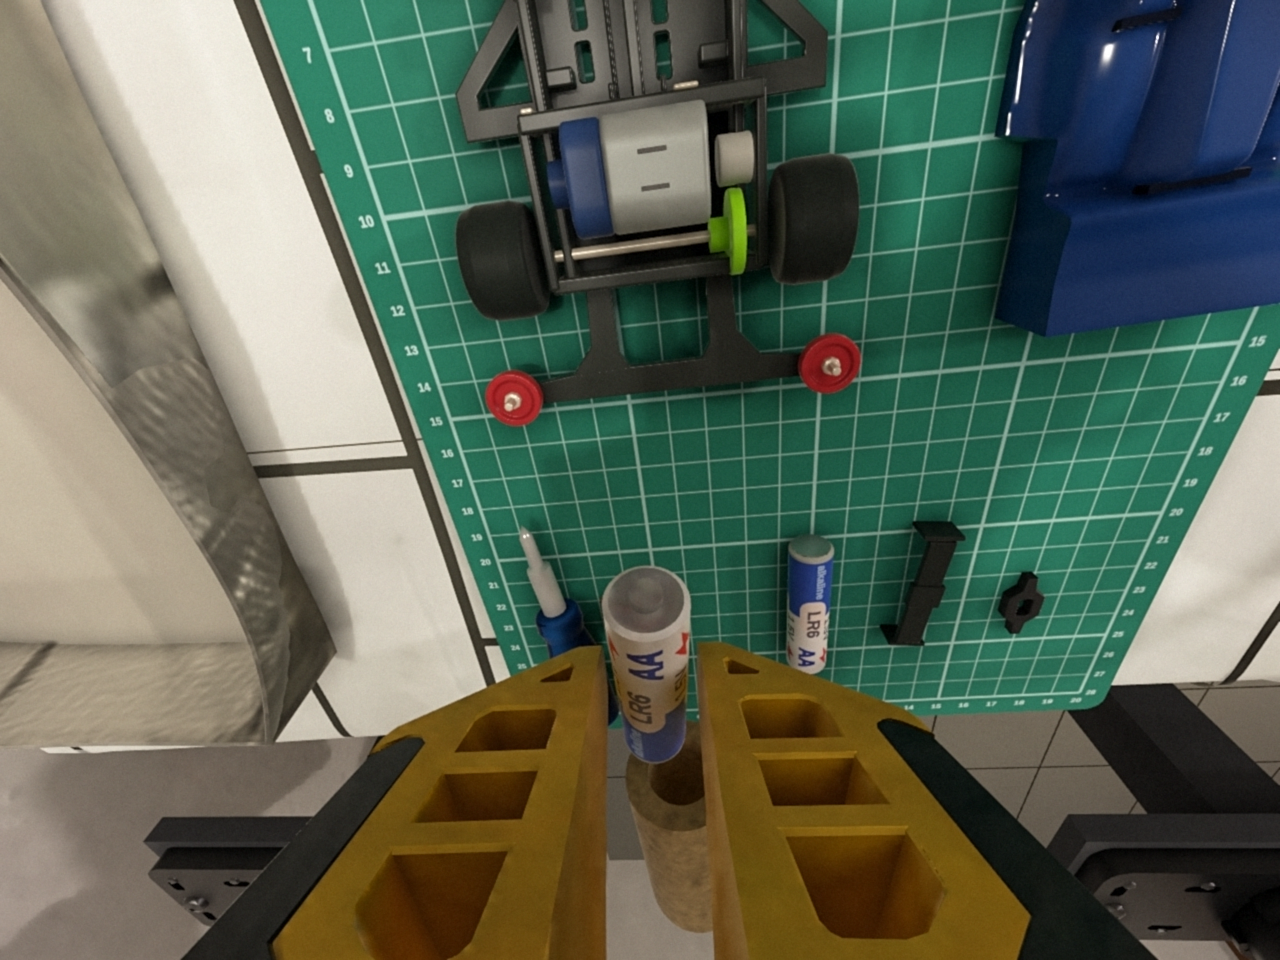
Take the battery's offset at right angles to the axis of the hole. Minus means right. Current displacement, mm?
4.1 mm

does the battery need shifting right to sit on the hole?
yes

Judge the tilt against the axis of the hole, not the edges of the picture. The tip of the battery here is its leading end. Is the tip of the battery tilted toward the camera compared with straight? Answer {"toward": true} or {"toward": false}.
{"toward": false}

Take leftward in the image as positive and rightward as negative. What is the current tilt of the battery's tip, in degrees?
3°
